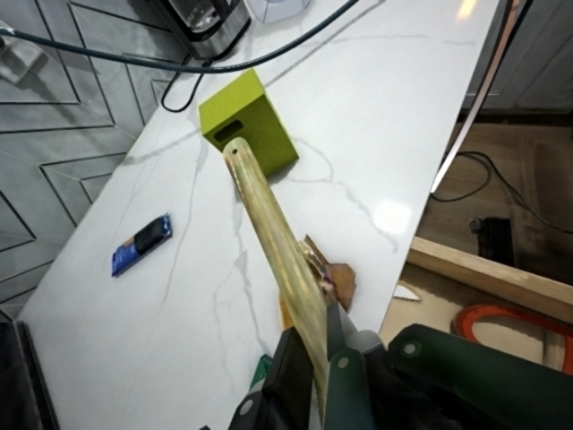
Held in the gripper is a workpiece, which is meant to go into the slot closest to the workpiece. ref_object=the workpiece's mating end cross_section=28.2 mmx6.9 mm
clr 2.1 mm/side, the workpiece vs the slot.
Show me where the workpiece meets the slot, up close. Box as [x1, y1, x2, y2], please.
[160, 110, 290, 240]
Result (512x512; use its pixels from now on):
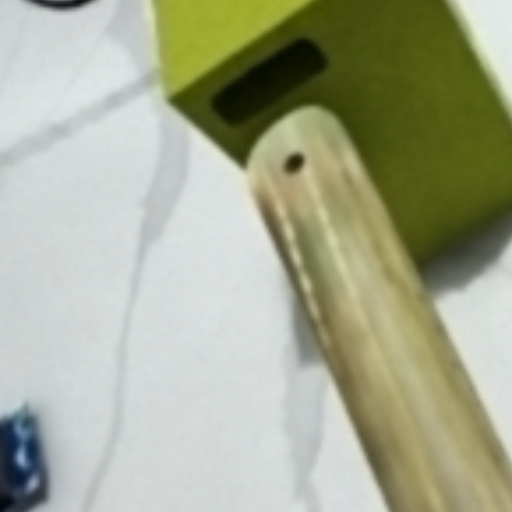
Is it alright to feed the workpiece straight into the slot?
Not yet. Swing the workpiece's back end 8° left and 3° away from the camera, pivoting on its leading end. Move the workpiece 4.6 mm toward the camera. Then guide it straight in.
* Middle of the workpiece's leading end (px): (282, 128)
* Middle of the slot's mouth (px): (268, 82)
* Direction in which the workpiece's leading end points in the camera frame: [-0.42, -0.78, 0.47]
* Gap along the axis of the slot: 12.3 mm
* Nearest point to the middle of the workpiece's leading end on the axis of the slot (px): (275, 113)
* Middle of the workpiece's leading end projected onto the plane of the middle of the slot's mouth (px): (274, 97)
